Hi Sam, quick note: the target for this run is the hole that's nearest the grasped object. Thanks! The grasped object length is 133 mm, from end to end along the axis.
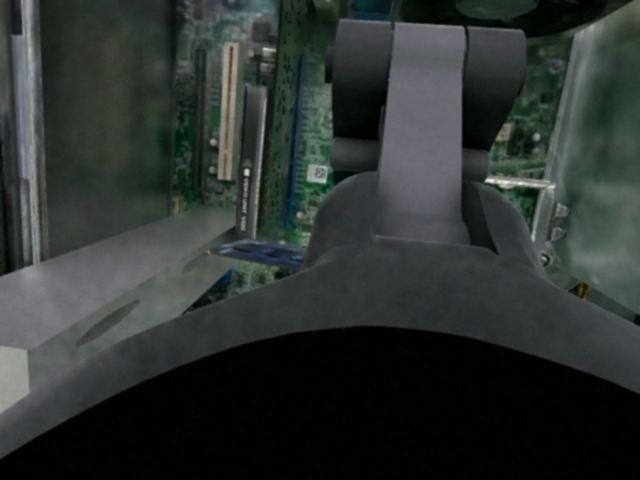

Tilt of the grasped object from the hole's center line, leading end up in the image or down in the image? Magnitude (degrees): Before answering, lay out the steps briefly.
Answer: Leading end at [228, 245]
30 mm back along its center line: [290, 256]
If it were straight, that would be at [296, 253]
The difference has a component of 4.1 px down in the image
At about 2.37 px/mm, that's 4.1 / 2.37 = 1.7 mm
Its back end leans asin(1.7 / 30) = 3° that way, so its leading end points up in the image
Final answer: Up, 3°
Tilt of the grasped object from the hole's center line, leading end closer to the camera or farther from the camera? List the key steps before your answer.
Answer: If it were straight, the grasped object would be seen about 74° from end-on
It's seen about 58° from end-on
Its back end leans 74 - 58 = 16° closer to the camera, so its leading end points farther from the camera
Final answer: Farther
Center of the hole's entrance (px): [196, 262]
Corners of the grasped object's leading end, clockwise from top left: [207, 250], [246, 237], [246, 240], [207, 253]
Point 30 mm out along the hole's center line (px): [263, 271]
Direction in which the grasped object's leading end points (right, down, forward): [-0.93, -0.16, 0.34]
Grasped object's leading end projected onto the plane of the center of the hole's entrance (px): [199, 241]
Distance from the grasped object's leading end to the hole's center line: 9.3 mm
